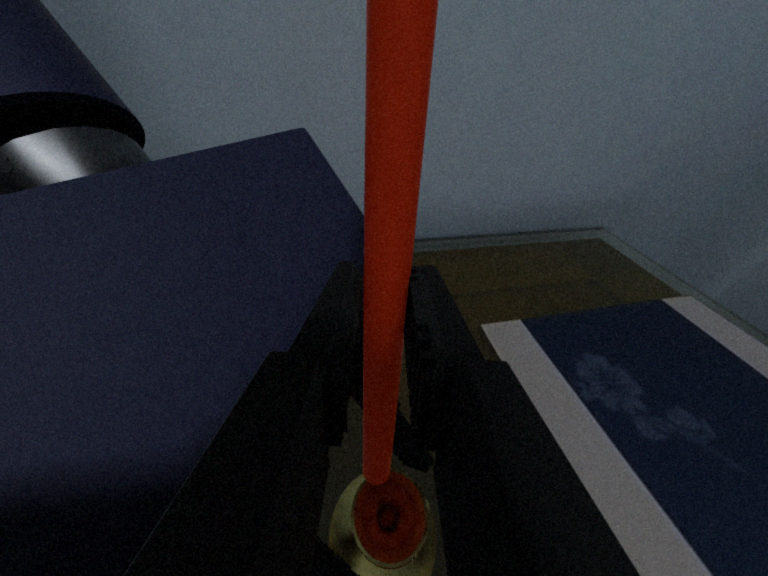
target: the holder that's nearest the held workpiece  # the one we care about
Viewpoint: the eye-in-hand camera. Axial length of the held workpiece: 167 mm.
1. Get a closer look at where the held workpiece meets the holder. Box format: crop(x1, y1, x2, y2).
crop(290, 366, 500, 576)
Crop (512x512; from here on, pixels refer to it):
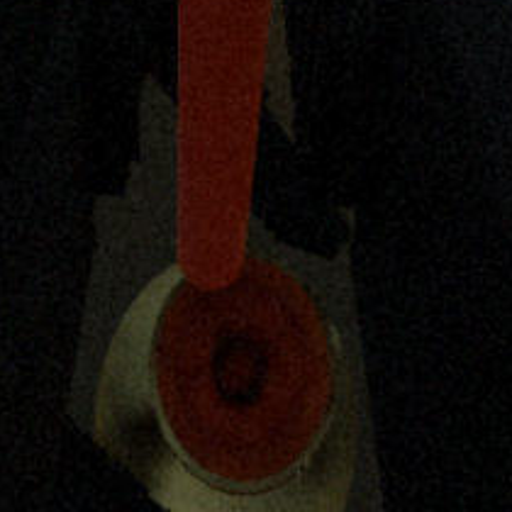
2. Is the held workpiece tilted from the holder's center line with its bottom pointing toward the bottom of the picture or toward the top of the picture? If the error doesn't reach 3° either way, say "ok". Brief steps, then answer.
Bottom at [210, 253]
50 mm back along its center line: [221, 64]
If it were straight, that would be at [222, 138]
The difference has a component of 77.8 px toward the top of the picture
At about 8.0 px/mm, that's 77.8 / 8.0 = 9.7 mm
Its top leans asin(9.7 / 50) = 11° that way, so its bottom points toward the bottom of the picture
So: Down
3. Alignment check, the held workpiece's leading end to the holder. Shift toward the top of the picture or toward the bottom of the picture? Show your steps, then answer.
Bottom at [210, 253], holder at [243, 357]
Gap along the axis ≈ 24.4 mm
Pushed straight in, it lands at [207, 288]
Its miss has a component of 69.5 px toward the top of the picture
Scale that way ≈ 6.58 px/mm
Offset = 69.5 / 6.58 = 10.6 mm
So: Down
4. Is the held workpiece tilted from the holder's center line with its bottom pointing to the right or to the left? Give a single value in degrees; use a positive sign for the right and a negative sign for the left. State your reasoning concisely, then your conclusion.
Bottom at [210, 253]
50 mm back along its center line: [221, 64]
If it were straight, that would be at [222, 138]
The difference has a component of 1.3 px to the left
At about 7.96 px/mm, that's 1.3 / 7.96 = 0.2 mm
Its top leans asin(0.2 / 50) = 0° that way
So: 0
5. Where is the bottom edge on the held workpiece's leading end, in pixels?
[210, 293]
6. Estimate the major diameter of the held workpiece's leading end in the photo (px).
75 px
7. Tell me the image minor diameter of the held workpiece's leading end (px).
68 px
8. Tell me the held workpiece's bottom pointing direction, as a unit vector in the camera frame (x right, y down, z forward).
[-0.04, 0.85, 0.52]
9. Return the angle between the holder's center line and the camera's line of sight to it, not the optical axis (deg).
8°
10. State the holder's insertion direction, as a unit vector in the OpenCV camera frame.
[-0.05, 0.74, 0.68]
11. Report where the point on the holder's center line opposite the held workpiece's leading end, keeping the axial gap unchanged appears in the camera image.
[252, 332]
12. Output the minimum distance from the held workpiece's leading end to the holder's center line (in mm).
12.6 mm
